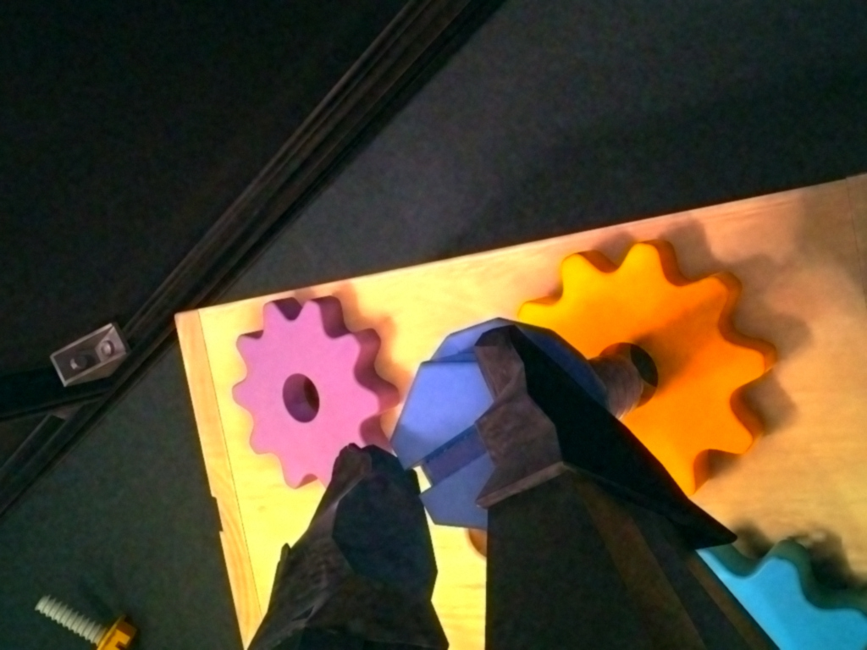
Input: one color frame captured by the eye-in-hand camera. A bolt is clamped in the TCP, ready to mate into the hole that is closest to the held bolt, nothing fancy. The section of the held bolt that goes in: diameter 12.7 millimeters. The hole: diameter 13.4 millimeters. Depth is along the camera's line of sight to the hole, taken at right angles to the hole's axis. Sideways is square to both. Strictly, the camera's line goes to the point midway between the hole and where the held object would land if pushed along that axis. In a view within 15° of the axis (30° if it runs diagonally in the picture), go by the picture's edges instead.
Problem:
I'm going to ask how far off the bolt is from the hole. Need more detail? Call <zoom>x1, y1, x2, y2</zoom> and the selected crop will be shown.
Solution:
<zoom>580, 320, 710, 450</zoom>
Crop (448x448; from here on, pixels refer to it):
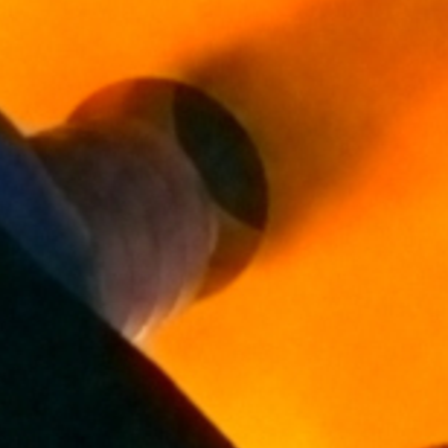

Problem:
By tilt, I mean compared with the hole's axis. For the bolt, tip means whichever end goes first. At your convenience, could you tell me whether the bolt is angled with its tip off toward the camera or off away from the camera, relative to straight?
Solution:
Away

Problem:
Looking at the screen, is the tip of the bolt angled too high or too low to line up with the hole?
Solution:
Too low

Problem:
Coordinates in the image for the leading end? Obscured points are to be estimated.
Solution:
[129, 206]

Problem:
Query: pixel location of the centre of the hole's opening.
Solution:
[155, 190]

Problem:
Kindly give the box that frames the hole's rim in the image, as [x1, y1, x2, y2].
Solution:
[48, 78, 267, 303]

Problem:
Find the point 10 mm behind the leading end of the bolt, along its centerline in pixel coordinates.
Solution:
[64, 233]

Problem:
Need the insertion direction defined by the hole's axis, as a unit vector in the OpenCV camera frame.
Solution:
[0.57, -0.16, 0.81]

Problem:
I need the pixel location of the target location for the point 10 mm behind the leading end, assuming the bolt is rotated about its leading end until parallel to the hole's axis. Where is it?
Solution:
[57, 245]

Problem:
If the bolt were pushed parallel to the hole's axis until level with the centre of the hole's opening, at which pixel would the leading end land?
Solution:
[153, 194]
